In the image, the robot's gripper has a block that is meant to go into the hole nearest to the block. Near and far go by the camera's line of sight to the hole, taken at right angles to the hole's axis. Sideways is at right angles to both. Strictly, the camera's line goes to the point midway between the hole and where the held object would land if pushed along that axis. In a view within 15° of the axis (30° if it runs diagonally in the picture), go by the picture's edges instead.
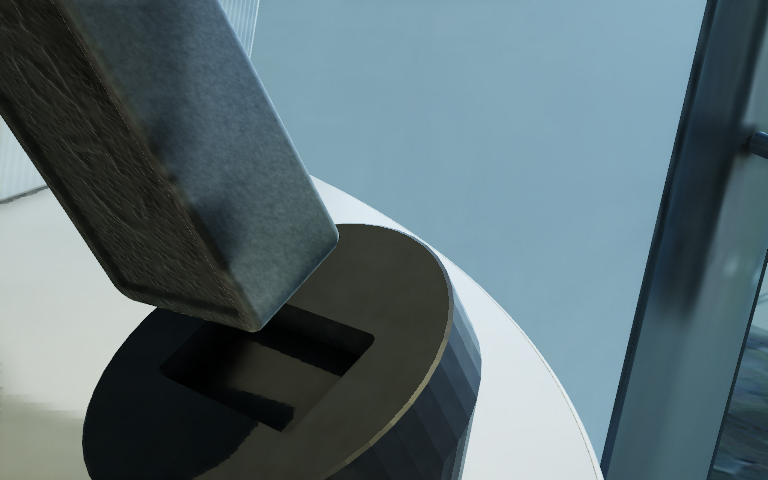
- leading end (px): (232, 275)
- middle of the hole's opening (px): (262, 354)
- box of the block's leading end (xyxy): [127, 222, 344, 338]
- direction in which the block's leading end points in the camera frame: [0.37, 0.75, 0.54]
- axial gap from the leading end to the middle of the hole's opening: 22.5 mm
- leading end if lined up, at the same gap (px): (218, 284)
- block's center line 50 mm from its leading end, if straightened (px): (121, 91)
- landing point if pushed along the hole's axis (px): (275, 346)
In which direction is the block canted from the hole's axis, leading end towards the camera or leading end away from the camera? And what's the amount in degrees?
towards, 0.6°
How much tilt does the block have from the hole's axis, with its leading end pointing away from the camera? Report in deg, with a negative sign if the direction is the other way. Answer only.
-0.6
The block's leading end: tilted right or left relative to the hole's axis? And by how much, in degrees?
left, 0.7°
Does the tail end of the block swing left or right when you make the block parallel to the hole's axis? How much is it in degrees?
left, 0.7°
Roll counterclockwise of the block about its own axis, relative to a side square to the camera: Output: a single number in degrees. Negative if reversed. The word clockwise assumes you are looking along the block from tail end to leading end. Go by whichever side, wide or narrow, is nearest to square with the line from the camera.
28.9
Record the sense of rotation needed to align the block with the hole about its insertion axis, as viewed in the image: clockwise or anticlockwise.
clockwise
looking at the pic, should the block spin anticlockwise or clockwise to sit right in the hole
clockwise
